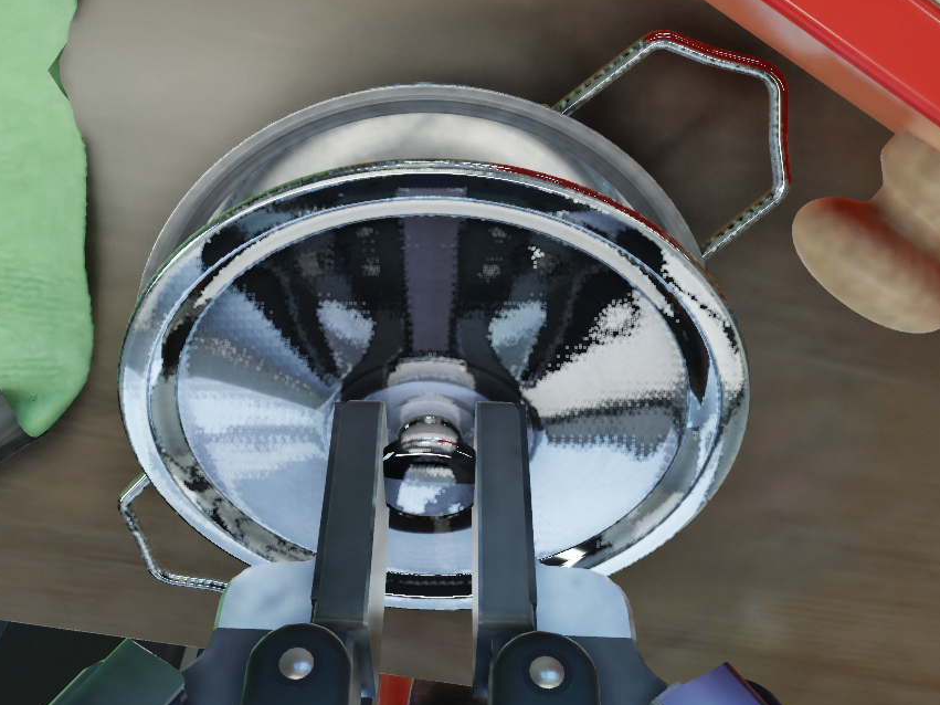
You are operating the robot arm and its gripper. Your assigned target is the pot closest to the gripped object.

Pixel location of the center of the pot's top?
(423, 376)
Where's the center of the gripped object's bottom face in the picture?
(430, 423)
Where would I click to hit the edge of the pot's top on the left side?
(134, 380)
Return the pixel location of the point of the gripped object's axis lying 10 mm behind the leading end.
(429, 471)
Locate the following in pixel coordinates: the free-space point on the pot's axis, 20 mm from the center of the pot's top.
(424, 443)
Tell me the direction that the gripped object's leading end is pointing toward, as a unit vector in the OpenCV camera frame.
[0.04, -0.65, 0.76]
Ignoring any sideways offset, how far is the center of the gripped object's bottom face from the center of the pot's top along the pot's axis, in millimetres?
12.0 mm
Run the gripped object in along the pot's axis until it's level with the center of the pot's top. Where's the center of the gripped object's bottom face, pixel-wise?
(429, 385)
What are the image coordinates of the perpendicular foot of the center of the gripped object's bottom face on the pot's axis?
(424, 414)
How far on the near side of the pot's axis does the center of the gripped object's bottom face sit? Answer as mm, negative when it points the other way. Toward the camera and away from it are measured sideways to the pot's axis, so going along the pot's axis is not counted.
-1.8
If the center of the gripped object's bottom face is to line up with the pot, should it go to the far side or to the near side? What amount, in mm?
Near side, 1.8 mm
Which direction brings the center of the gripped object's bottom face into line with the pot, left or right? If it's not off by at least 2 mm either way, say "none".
none
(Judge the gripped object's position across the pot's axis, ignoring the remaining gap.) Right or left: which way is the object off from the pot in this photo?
It's off to the right.
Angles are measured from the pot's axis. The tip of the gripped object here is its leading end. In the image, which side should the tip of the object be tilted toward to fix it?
Left
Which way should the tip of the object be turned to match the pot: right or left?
Left
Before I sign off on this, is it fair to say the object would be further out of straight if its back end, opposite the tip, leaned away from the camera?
Yes
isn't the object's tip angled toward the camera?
yes
